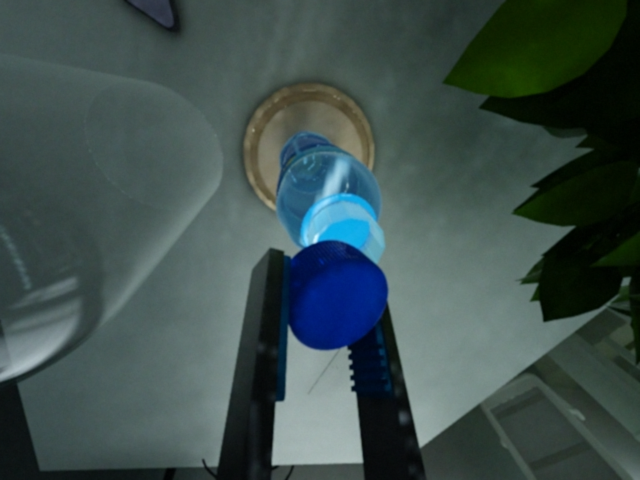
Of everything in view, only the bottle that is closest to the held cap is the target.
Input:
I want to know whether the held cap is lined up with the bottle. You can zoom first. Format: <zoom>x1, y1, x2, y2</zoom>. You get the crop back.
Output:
<zoom>230, 160, 450, 380</zoom>
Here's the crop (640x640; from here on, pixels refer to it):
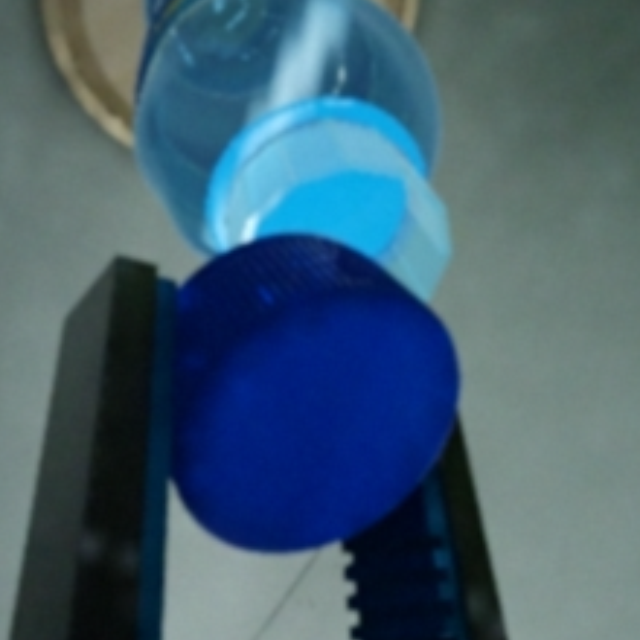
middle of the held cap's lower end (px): (272, 352)
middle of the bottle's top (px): (344, 262)
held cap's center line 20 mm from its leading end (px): (331, 434)
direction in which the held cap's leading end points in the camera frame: [-0.37, -0.37, 0.85]
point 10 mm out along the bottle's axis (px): (360, 298)
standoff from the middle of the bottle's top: 9.8 mm
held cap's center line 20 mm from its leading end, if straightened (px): (296, 454)
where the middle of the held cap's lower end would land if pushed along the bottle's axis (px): (263, 313)
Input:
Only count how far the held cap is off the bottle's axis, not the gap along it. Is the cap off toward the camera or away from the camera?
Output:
away from the camera
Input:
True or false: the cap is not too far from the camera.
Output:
False
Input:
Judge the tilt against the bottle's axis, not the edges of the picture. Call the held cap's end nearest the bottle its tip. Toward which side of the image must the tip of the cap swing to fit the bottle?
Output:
Right
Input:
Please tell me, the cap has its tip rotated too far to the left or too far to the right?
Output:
Too far to the left.
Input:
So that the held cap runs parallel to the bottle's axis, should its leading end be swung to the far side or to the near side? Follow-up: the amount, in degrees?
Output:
near side, 2 degrees
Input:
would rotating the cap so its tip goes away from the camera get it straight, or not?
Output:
no
